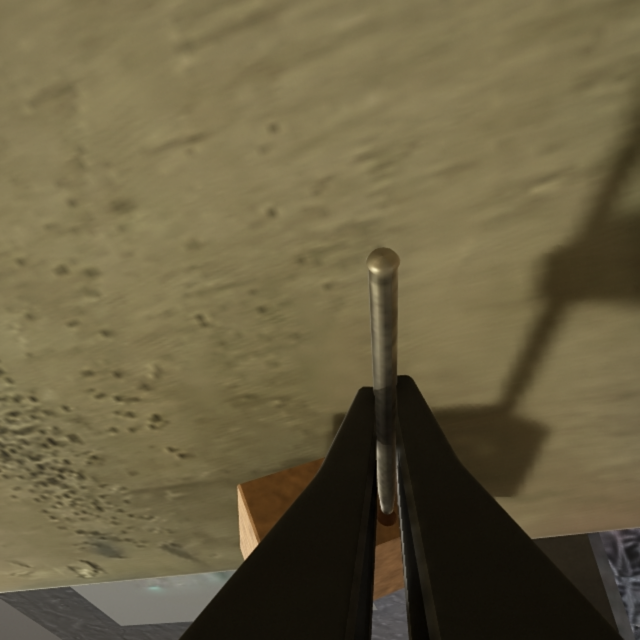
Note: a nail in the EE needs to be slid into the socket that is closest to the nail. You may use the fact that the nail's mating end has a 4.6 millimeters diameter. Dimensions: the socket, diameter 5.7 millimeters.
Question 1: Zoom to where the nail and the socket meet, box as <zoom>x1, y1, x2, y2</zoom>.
<zoom>330, 430, 460, 560</zoom>
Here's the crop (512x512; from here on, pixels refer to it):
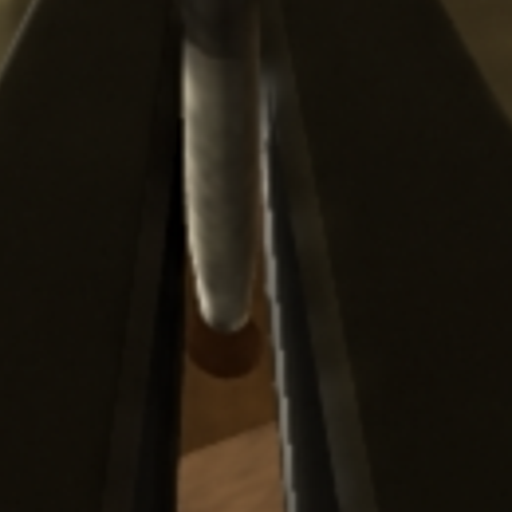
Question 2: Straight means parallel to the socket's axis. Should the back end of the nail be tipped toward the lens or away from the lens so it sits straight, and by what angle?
Away from the lens, 11.0°
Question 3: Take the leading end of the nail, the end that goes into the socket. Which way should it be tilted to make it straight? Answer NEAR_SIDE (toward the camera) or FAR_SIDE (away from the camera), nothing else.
NEAR_SIDE
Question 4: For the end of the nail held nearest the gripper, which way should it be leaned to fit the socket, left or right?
right
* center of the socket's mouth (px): (223, 342)
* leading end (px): (225, 310)
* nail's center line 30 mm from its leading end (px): (221, 110)
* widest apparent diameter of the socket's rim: 83 px
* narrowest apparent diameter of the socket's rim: 70 px
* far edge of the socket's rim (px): (232, 307)
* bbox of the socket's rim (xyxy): [183, 305, 263, 379]
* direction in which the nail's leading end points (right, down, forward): [0.10, 0.65, 0.75]
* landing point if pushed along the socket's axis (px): (217, 340)
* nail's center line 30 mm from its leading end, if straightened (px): (295, 47)
